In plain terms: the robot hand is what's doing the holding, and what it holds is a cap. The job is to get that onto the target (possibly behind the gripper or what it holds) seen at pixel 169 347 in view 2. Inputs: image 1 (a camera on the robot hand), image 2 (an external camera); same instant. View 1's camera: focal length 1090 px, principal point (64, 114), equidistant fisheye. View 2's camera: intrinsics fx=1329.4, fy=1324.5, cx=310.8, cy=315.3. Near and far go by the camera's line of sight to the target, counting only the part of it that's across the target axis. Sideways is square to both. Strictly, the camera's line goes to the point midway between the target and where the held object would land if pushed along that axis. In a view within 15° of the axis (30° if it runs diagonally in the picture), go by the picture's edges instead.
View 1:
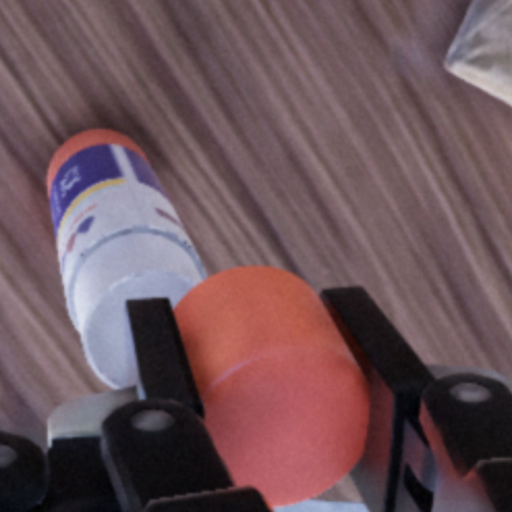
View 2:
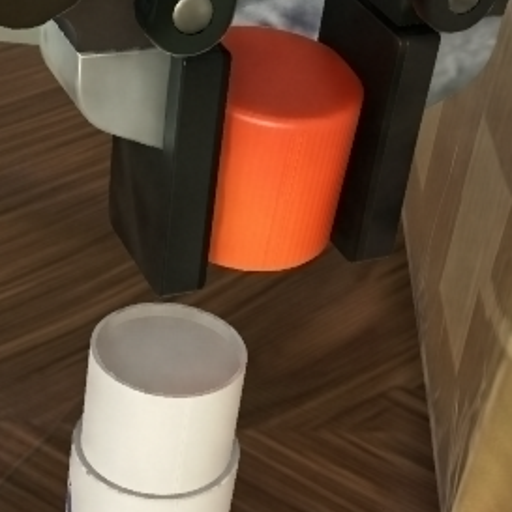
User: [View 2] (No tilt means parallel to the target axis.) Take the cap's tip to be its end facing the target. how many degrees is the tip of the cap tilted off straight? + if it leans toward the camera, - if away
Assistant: -4°
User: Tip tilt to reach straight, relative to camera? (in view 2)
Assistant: 4° toward the camera.
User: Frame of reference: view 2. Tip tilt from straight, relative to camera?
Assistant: 4° away from the camera.
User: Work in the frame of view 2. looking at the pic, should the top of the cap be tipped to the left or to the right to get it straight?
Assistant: left
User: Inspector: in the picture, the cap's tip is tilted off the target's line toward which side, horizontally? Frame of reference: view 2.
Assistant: Left
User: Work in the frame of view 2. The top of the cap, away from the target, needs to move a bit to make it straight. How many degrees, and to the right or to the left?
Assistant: 2° to the left
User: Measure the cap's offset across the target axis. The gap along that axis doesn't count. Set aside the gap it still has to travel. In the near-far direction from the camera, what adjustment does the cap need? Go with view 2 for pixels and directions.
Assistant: Move it nearer the camera.
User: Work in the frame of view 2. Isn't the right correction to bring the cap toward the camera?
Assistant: Yes
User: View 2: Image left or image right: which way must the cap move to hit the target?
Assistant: Image left
